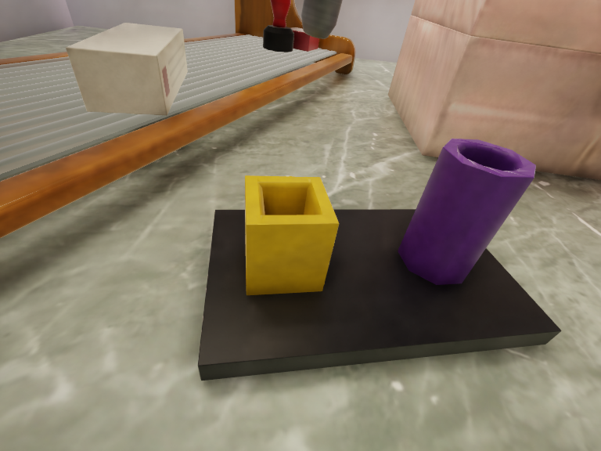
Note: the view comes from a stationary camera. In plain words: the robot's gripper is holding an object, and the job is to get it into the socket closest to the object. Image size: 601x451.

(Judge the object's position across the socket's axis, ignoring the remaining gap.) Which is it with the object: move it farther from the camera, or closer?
Move it closer to the camera, 3 mm.

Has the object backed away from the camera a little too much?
Yes

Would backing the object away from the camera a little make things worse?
Yes

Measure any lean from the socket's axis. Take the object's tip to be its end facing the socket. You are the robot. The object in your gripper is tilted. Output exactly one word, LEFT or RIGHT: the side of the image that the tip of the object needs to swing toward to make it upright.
RIGHT

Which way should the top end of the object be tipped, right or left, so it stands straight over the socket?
It should be tipped left.

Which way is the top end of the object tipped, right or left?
It's tipped right.

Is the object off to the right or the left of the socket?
It's off to the right.

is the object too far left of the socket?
no

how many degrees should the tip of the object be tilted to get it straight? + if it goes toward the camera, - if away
+6°
